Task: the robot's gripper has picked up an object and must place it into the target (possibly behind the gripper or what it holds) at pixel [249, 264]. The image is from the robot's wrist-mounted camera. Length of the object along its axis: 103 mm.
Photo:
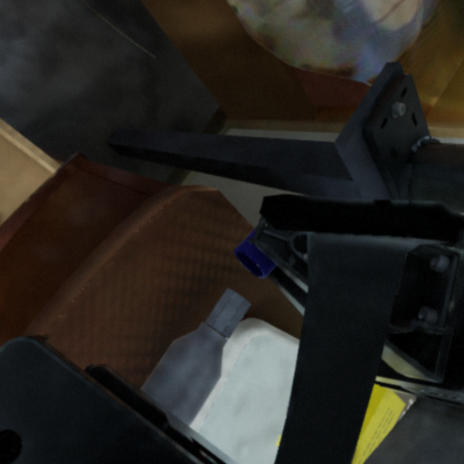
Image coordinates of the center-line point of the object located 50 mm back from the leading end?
[175, 393]

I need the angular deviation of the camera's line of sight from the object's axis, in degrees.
82°

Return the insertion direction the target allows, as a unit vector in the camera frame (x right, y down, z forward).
[0.70, -0.68, 0.25]

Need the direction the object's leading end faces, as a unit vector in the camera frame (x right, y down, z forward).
[0.57, -0.79, 0.23]

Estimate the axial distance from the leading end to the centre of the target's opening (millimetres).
10.9 mm

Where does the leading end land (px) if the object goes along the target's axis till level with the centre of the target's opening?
[254, 279]

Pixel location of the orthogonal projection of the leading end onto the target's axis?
[232, 281]

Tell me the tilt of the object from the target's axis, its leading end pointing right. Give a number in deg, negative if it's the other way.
-9

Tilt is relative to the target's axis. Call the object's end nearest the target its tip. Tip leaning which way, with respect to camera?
Toward the camera.

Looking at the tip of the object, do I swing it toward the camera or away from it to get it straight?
Away

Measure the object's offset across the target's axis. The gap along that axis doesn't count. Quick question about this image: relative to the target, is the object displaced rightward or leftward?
It's displaced rightward.

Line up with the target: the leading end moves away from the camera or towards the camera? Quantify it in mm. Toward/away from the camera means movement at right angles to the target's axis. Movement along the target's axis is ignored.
Towards, 14.1 mm

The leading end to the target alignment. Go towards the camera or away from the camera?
Towards
